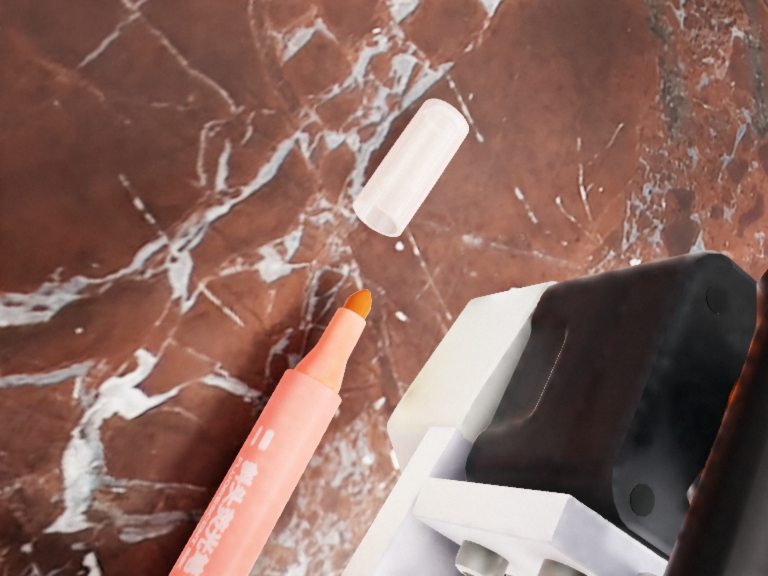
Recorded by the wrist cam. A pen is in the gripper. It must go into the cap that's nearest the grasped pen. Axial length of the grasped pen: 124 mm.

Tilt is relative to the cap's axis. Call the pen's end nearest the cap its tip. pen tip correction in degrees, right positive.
4
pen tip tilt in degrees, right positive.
-4
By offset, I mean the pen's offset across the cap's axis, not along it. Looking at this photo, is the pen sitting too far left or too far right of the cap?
It's sitting too far right.
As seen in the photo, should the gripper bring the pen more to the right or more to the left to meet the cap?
It should bring it more to the left.
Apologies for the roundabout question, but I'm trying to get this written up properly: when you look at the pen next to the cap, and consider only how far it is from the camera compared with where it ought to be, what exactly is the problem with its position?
It's too close to the camera
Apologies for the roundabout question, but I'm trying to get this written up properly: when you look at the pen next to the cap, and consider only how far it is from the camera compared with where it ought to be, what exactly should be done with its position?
Move it farther from the camera
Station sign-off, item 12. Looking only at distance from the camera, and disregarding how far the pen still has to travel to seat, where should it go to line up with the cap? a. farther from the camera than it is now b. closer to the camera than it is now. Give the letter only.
a
